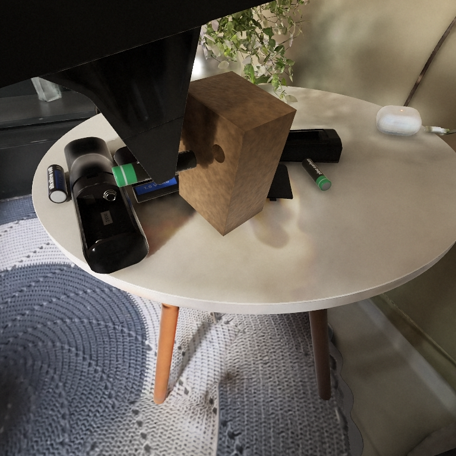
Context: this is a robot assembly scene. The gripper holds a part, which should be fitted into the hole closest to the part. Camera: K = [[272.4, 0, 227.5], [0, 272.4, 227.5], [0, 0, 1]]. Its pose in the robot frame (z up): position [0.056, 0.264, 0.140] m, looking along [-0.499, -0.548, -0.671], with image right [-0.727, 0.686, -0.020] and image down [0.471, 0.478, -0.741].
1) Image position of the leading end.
(195, 158)
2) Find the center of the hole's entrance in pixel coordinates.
(218, 153)
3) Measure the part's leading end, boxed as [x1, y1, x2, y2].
[191, 149, 199, 166]
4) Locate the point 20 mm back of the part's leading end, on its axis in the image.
(161, 166)
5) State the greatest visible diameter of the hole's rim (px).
20 px
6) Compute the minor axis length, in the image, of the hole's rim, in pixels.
11 px
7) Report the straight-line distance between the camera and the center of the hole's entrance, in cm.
16.4 cm
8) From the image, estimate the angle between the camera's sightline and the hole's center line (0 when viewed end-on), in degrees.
55 degrees
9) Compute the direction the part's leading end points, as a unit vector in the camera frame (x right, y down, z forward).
[0.88, -0.32, 0.36]
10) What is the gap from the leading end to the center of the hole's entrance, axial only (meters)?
0.0130 m
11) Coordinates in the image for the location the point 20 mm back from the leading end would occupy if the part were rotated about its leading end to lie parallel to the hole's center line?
(165, 171)
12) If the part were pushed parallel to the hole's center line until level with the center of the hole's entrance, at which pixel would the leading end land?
(212, 150)
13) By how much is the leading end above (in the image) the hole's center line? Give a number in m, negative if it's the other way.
0.0029
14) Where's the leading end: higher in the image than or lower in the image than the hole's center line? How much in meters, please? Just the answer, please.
Higher, 0.0029 m
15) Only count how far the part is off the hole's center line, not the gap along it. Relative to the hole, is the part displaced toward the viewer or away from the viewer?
Away from the viewer
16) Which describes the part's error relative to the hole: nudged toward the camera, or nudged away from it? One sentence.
It's nudged away from the camera.
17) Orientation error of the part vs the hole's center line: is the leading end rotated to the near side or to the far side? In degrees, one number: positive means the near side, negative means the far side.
12
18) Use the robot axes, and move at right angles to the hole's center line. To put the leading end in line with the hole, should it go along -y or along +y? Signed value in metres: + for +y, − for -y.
0.0048
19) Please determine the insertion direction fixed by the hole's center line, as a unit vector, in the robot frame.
[-1.00, 0.00, 0.00]
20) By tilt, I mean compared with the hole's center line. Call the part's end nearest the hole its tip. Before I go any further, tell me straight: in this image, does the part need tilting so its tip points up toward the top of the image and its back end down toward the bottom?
Yes
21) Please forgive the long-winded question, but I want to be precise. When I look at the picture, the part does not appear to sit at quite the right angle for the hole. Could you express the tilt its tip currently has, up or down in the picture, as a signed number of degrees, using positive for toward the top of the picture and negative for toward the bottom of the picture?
-9°
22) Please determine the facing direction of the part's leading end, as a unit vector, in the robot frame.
[-0.97, 0.25, -0.03]
